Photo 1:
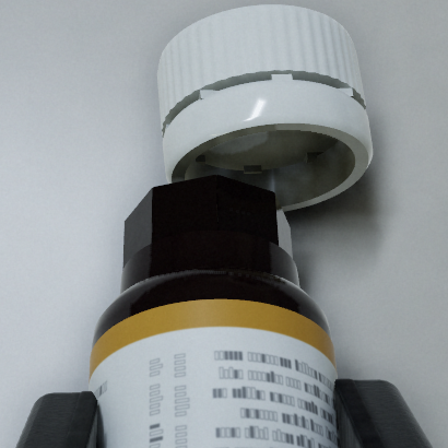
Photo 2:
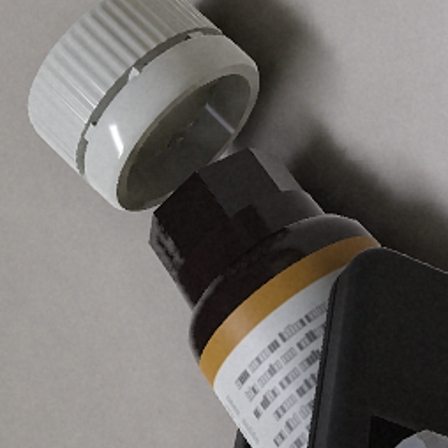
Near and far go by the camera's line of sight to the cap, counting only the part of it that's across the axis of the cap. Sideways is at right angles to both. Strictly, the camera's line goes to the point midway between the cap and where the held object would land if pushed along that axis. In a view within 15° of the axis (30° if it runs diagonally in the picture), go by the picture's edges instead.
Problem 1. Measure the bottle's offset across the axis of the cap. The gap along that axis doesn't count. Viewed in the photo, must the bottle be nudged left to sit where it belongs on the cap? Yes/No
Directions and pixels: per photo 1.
No
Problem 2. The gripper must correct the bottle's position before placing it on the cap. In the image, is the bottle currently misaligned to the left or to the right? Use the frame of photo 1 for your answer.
To the left
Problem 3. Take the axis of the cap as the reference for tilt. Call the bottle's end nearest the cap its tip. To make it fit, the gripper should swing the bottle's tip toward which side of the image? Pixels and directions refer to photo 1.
Left
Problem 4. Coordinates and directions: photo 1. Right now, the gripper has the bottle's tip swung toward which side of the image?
Right
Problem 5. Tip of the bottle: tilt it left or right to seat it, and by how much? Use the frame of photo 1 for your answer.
Left by 2°
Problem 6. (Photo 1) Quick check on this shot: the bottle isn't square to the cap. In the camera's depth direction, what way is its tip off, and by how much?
Away from the camera, 10°
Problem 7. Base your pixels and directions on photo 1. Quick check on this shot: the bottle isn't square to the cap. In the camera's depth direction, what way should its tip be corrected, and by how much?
Toward the camera, 10°
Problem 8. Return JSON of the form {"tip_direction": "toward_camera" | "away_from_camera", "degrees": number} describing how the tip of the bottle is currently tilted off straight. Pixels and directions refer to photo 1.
{"tip_direction": "away_from_camera", "degrees": 10}
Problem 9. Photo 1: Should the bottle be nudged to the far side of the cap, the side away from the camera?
No
